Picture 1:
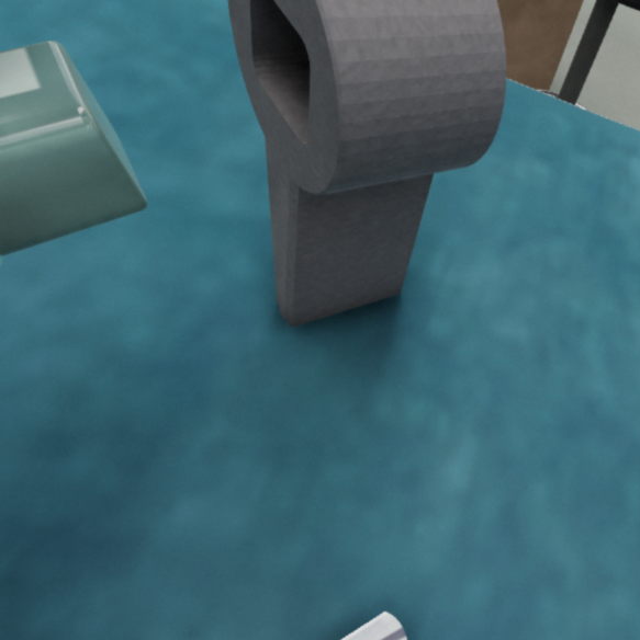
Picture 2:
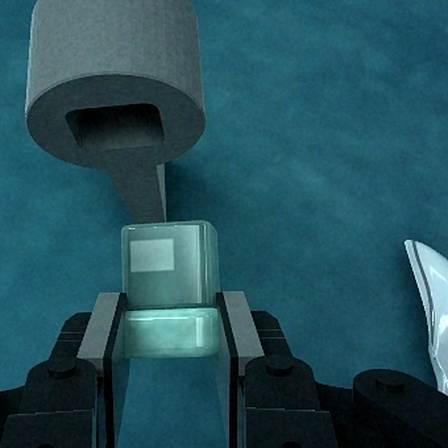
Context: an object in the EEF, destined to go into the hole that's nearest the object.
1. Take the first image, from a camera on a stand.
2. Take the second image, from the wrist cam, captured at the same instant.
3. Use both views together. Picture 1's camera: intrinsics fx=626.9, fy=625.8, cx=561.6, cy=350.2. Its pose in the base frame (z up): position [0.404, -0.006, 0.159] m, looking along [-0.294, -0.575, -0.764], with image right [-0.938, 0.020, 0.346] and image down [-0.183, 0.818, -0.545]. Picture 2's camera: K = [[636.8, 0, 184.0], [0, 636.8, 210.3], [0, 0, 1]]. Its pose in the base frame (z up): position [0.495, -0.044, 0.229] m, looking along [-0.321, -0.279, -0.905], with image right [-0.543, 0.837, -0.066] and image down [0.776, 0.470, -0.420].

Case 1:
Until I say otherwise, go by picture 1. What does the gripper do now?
Swing the object's back end 10° toward the top of the picture and 10° nearer to the camera, pivoting on its leading end. Roll it 5° clockwise, as seen from its back end. Move the object 0.75 cm toward the top of the picture and 1.19 cm further from the camera. Then push it straight in.

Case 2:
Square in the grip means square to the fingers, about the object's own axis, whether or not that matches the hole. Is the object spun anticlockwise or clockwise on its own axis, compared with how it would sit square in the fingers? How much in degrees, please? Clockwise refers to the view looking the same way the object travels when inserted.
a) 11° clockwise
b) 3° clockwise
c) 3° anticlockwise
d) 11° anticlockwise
d

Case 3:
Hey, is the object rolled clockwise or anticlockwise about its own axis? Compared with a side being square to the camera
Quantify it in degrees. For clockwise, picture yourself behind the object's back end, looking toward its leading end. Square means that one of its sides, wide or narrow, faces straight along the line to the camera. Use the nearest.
clockwise, 33°

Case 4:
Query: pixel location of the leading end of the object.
[106, 126]

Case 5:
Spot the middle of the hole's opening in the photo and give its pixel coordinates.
[279, 62]

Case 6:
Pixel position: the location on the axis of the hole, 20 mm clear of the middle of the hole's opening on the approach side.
[161, 70]

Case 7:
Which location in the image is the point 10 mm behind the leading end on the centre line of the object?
[31, 146]

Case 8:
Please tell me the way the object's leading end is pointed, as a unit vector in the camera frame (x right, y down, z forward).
[0.83, -0.43, 0.36]

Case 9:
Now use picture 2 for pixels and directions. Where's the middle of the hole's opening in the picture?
[116, 128]

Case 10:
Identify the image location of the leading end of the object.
[170, 227]

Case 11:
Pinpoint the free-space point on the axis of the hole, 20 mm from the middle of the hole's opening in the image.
[117, 192]

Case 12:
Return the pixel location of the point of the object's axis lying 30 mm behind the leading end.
[174, 347]

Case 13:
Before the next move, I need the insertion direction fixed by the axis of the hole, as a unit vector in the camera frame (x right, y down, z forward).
[-0.05, -0.90, 0.42]

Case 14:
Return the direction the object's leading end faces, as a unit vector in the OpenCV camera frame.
[-0.04, -0.98, 0.19]

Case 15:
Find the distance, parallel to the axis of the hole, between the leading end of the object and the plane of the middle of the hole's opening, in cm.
3.20 cm

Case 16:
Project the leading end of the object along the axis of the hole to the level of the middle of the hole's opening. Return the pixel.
[165, 121]

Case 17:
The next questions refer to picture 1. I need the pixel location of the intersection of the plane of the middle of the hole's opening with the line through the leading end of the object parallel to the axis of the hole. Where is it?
[312, 104]
